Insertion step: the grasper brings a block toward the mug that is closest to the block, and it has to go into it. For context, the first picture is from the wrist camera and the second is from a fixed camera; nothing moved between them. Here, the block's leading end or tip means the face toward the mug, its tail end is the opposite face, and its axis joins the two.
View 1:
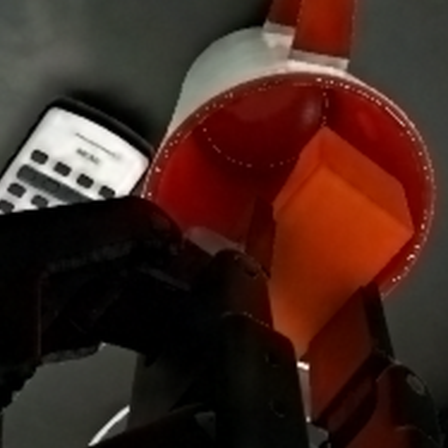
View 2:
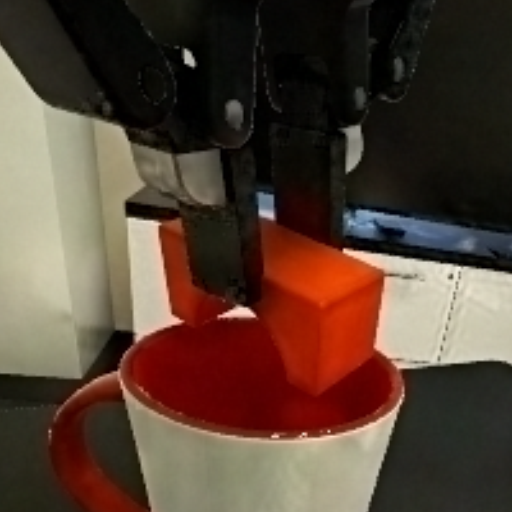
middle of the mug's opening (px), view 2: (270, 363)
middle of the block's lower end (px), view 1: (297, 229)
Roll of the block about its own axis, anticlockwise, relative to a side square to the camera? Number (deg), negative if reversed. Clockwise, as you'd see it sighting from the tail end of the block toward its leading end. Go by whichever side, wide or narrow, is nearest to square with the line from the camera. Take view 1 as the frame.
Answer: -32
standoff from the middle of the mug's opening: 9.6 mm
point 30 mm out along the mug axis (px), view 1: (311, 267)
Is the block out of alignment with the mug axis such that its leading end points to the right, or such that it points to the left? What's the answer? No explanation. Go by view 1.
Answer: right
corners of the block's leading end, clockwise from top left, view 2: (169, 315), (237, 286), (374, 357), (315, 400)
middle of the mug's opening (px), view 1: (295, 214)
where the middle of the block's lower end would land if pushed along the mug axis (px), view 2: (270, 364)
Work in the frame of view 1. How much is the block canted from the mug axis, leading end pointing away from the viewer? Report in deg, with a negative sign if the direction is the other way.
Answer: +5
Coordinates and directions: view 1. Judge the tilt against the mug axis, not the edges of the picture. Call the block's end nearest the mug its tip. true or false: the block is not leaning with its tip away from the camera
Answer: false
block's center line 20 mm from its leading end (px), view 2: (271, 279)
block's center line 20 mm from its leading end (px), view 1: (293, 265)
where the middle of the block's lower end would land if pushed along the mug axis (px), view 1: (293, 214)
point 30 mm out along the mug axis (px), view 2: (275, 273)
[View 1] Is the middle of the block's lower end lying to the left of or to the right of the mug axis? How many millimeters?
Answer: 0.5 mm left
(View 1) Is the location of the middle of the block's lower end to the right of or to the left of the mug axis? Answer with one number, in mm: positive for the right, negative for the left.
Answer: -0.5
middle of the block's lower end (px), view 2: (271, 336)
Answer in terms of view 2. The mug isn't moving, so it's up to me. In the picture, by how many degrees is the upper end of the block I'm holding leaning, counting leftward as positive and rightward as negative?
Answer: 3°
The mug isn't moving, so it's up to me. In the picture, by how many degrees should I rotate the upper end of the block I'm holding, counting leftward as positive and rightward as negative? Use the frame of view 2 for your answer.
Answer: -3°
